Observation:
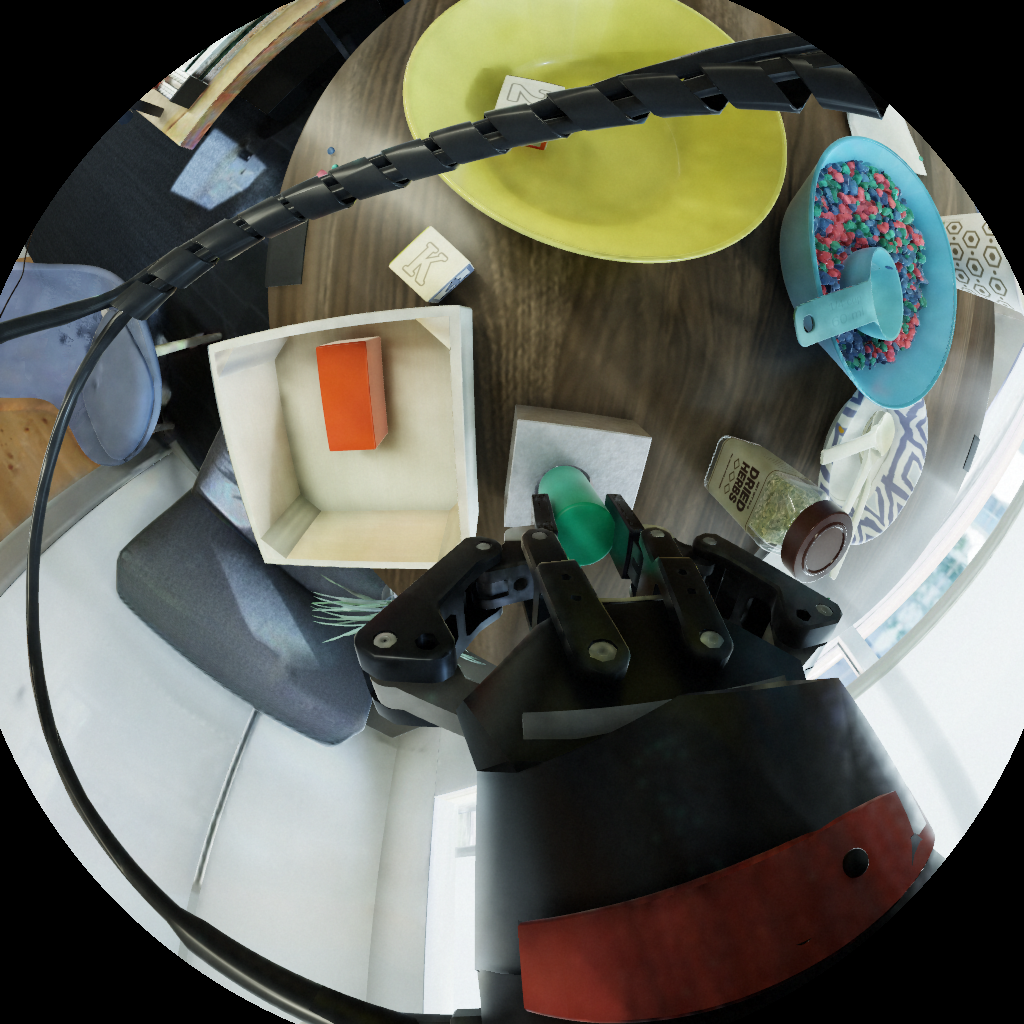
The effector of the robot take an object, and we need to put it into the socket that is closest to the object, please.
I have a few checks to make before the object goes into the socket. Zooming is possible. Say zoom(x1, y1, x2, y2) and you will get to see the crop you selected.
zoom(470, 400, 660, 590)
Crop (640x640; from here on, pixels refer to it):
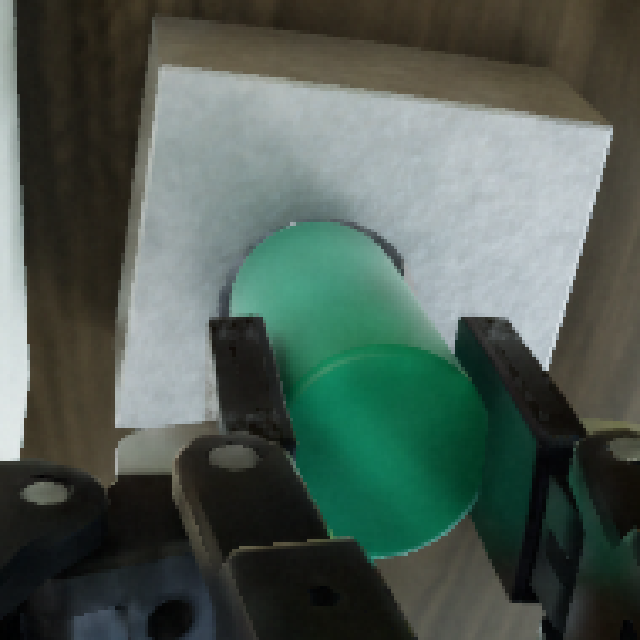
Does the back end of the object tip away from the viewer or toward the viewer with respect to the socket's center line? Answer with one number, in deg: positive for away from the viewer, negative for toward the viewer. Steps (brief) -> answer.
Leading end at (316, 304)
50 mm back along its center line: (362, 424)
If it were straight, that would be at (370, 474)
The difference has a component of 47.2 px toward the viewer
At about 6.37 px/mm, that's 47.2 / 6.37 = 7.4 mm
Its back end leans asin(7.4 / 50) = 9° that way, so its leading end points away from the viewer
So: -9
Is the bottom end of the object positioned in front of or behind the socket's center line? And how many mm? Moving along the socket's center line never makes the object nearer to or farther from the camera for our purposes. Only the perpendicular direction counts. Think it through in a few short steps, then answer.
Leading end at (316, 304), socket at (318, 312)
Gap along the axis ≈ 2.4 mm
Pushed straight in, it lands at (314, 297)
Its miss has a component of 15.5 px toward the viewer
Scale that way ≈ 5.33 px/mm
Offset = 15.5 / 5.33 = 2.9 mm
So: 2.9 mm in front
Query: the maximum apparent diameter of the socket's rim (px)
202
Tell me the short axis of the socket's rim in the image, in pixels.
180
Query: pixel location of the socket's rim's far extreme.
(344, 396)
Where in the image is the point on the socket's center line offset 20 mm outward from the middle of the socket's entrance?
(336, 371)
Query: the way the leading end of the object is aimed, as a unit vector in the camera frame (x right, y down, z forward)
[0.01, -0.36, 0.93]
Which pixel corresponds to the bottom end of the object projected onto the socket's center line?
(320, 319)
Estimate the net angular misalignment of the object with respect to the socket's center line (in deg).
9
